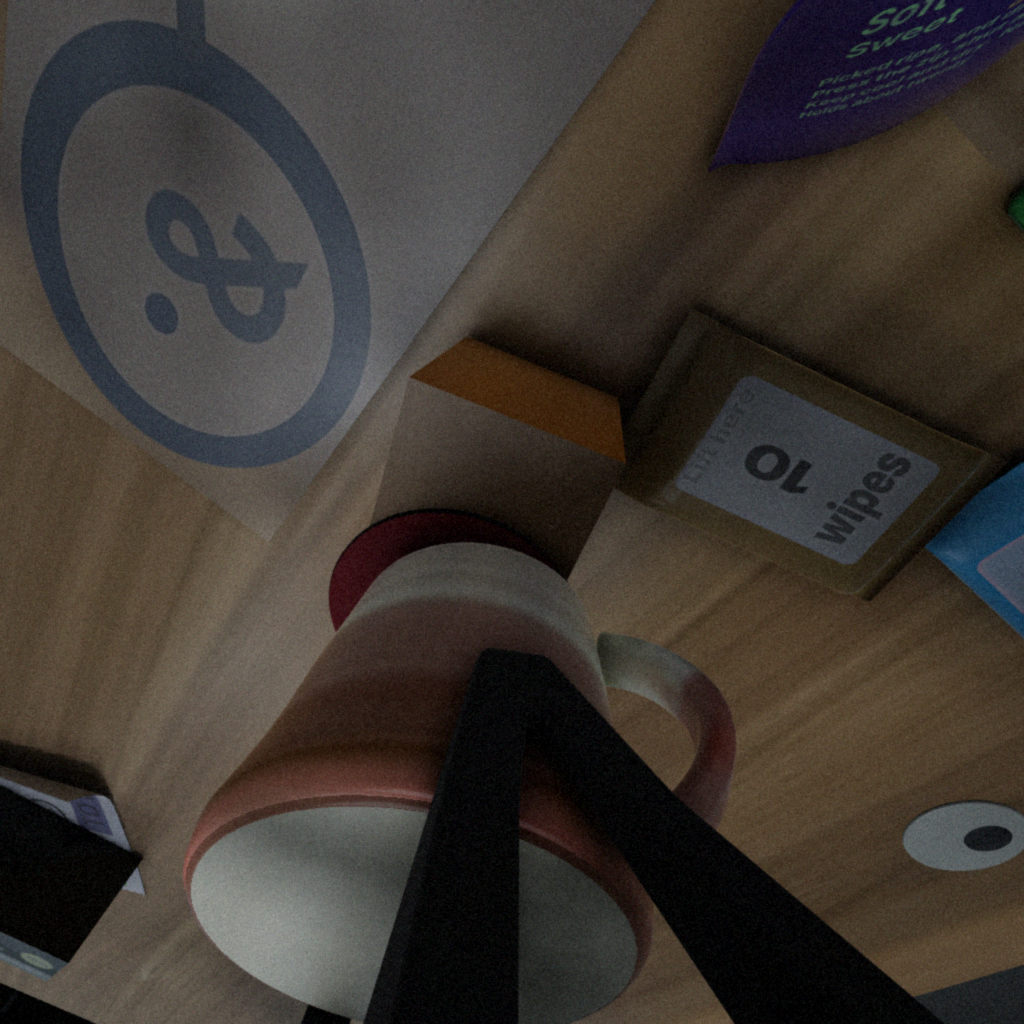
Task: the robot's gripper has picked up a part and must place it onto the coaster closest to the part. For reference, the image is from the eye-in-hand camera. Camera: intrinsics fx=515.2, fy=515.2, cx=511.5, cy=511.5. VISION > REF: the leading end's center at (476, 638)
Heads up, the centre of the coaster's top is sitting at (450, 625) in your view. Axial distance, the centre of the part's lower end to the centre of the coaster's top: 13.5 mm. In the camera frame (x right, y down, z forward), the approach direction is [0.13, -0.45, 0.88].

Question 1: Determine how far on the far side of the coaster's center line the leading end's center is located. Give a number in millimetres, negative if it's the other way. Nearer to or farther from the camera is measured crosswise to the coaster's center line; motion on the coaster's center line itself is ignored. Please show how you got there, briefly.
Leading end at (476, 638), coaster at (450, 625)
Gap along the axis ≈ 13.5 mm
Pushed straight on, it lands at (483, 612)
Its miss has a component of 22.3 px closer to the camera
Scale that way ≈ 2.22 px/mm
Offset = 22.3 / 2.22 = 10.0 mm
So: -10.0
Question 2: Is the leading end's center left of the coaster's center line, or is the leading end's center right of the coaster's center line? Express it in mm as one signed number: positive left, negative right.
-9.5
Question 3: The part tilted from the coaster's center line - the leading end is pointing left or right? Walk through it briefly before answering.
Leading end at (476, 638)
20 mm back along its center line: (466, 685)
If it were straight, that would be at (462, 684)
The difference has a component of 3.6 px right
At about 3.46 px/mm, that's 3.6 / 3.46 = 1.0 mm
Its tail end leans asin(1.0 / 20) = 3° that way, so its leading end points left
So: left
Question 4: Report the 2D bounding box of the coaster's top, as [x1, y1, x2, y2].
[328, 511, 580, 717]
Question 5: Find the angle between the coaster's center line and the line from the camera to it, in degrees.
42°
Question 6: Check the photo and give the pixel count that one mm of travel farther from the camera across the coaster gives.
2.2
